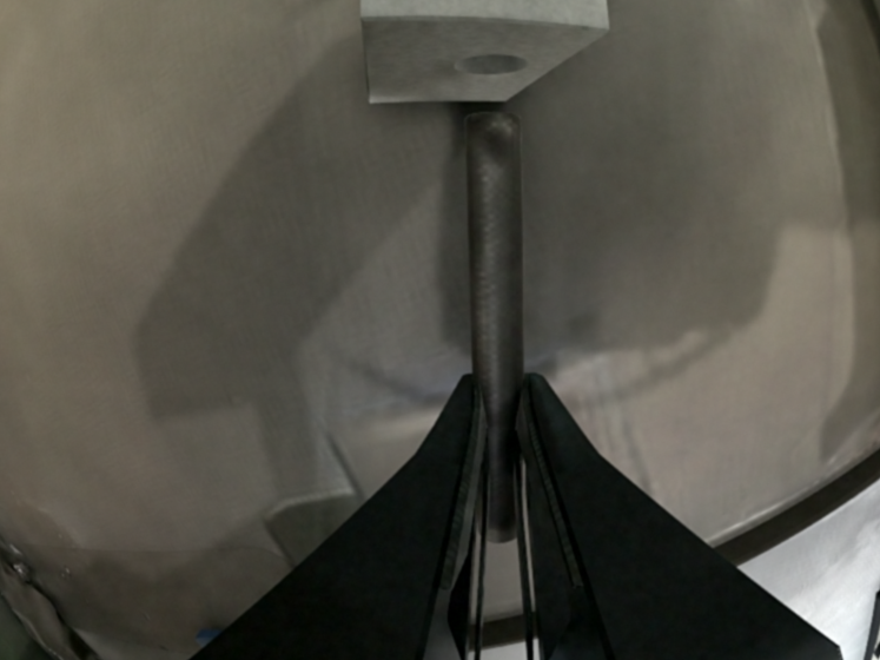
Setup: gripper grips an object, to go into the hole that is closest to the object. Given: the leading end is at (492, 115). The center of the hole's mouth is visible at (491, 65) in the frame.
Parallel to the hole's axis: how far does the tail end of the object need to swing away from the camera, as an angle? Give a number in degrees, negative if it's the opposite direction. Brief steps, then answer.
If it were straight, the object would be seen about 81° from end-on
It's seen about 80° from end-on
Its tail end leans 81 - 80 = 1° nearer to the camera, so its leading end points further from the camera
Final answer: 1
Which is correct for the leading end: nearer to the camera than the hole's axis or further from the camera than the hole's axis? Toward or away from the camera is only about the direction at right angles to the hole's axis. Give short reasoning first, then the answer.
Leading end at (492, 115), hole at (491, 65)
Gap along the axis ≈ 11.5 mm
Pushed straight in, it lands at (490, 59)
Its miss has a component of 5.8 px nearer to the camera
Scale that way ≈ 1.33 px/mm
Offset = 5.8 / 1.33 = 4.4 mm
Final answer: Nearer
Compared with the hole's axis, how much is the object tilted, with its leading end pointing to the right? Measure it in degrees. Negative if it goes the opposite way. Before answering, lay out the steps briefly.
Leading end at (492, 115)
50 mm back along its center line: (497, 363)
If it were straight, that would be at (500, 362)
The difference has a component of 2.8 px to the left
At about 4.81 px/mm, that's 2.8 / 4.81 = 0.6 mm
Its tail end leans asin(0.6 / 50) = 1° that way, so its leading end points to the right
Final answer: 1
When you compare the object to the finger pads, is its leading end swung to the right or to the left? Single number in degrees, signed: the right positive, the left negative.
0
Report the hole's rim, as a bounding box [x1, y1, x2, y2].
[454, 54, 528, 74]
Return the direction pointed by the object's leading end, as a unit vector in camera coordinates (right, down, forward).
[-0.03, -0.99, -0.15]
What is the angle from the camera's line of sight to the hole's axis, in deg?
74 deg
